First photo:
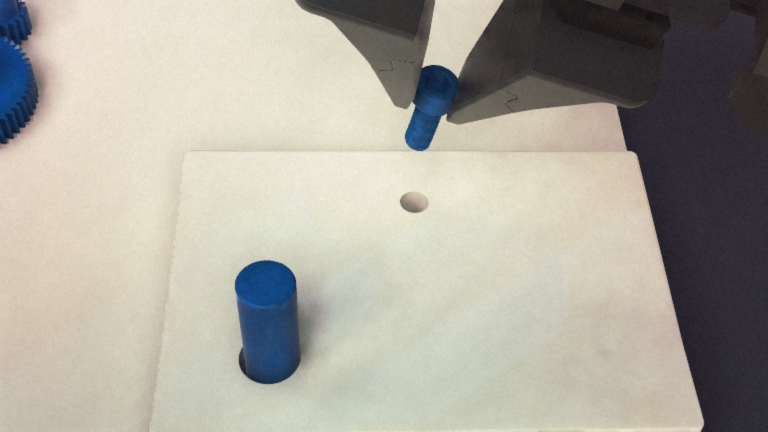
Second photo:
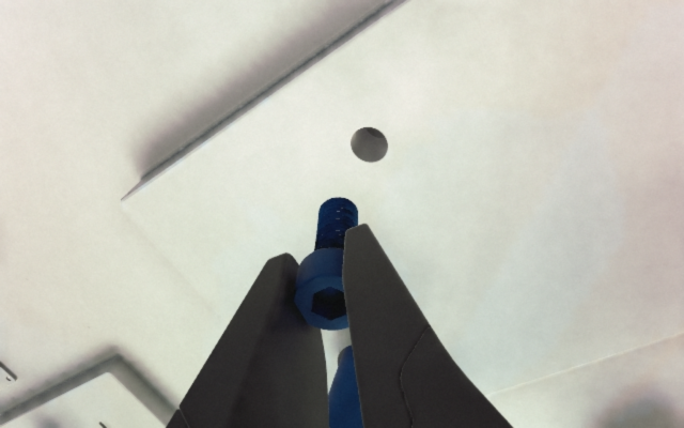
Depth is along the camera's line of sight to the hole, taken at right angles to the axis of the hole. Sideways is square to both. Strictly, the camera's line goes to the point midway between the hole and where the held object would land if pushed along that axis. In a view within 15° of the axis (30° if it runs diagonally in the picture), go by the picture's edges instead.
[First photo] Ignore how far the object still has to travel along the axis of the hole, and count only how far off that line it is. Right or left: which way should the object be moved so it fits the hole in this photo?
right
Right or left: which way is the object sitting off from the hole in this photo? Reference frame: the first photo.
left
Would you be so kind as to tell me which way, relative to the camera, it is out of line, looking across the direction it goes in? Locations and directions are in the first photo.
Toward the camera
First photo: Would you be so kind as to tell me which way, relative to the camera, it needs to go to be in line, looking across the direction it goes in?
Away from the camera
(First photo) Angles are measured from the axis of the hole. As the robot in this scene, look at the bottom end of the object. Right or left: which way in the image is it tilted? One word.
left
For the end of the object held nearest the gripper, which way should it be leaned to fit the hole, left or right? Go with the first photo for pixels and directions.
left
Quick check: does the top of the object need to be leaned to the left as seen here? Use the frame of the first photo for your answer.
Yes.
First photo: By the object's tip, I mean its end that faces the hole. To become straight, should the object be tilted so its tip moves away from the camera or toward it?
It should be tilted so its tip moves toward the camera.
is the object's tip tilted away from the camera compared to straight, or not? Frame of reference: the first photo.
yes
